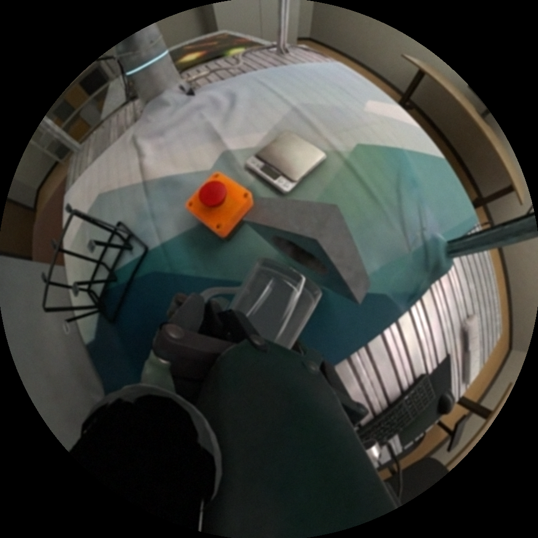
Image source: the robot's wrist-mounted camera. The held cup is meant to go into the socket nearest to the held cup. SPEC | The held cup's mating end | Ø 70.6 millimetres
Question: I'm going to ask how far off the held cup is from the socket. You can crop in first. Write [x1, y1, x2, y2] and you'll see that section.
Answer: [190, 190, 380, 380]
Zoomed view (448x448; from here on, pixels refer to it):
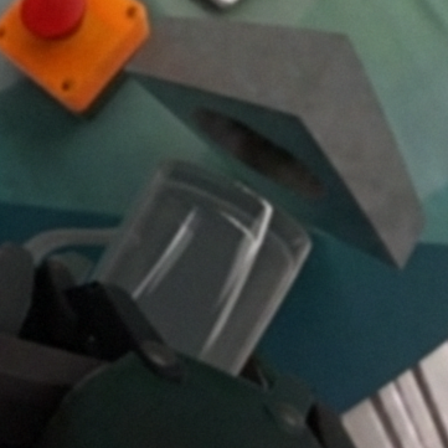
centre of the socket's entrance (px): x=257, y=155
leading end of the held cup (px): x=233, y=205
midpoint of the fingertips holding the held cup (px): x=160, y=313
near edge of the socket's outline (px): x=267, y=136
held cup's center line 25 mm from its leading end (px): x=202, y=259
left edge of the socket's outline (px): x=189, y=113
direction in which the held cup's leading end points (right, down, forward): [0.50, -0.84, 0.21]
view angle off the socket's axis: 77 degrees
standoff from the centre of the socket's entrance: 26.3 mm
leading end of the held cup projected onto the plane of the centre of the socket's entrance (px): x=267, y=151
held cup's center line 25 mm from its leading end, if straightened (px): x=200, y=257

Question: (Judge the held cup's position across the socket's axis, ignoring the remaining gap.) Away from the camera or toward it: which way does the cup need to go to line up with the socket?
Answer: away

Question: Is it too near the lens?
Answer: Yes

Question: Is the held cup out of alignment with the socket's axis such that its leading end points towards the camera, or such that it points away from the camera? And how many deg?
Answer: 8 degrees away

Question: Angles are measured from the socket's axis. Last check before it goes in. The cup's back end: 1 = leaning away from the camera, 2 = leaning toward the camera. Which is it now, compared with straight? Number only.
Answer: 2
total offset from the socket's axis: 15.9 mm
